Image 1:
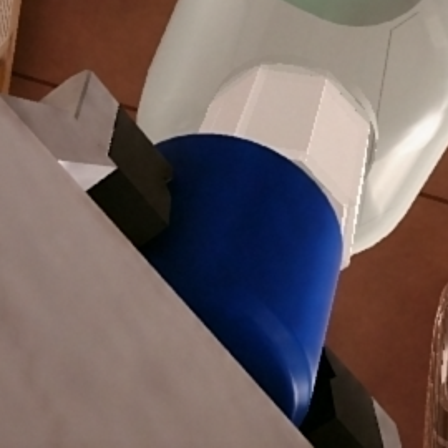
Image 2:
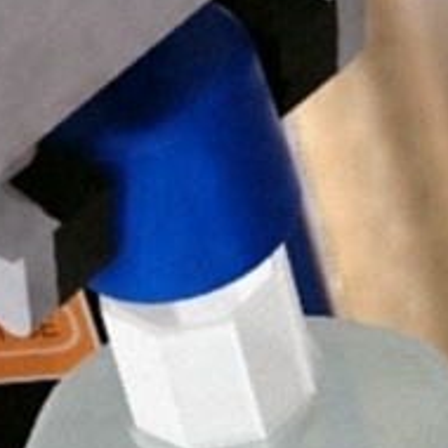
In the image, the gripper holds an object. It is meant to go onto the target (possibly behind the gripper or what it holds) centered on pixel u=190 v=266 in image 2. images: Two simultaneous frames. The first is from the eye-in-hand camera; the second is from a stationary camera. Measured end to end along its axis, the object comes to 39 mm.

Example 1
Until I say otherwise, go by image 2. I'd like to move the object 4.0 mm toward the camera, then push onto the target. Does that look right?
Not yet. Tilt the object's rear end 4° right and 2° toward the camera, pivoting on its leading end. Then make that move, and guide it straight on.
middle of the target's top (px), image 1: (263, 221)
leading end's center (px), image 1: (225, 229)
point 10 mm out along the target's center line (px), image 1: (248, 270)
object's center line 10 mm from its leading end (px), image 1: (205, 283)
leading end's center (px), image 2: (185, 223)
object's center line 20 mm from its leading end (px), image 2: (138, 96)
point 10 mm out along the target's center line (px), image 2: (173, 204)
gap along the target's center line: 3.3 mm
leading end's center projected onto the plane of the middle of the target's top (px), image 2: (191, 243)
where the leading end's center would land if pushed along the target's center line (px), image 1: (231, 213)
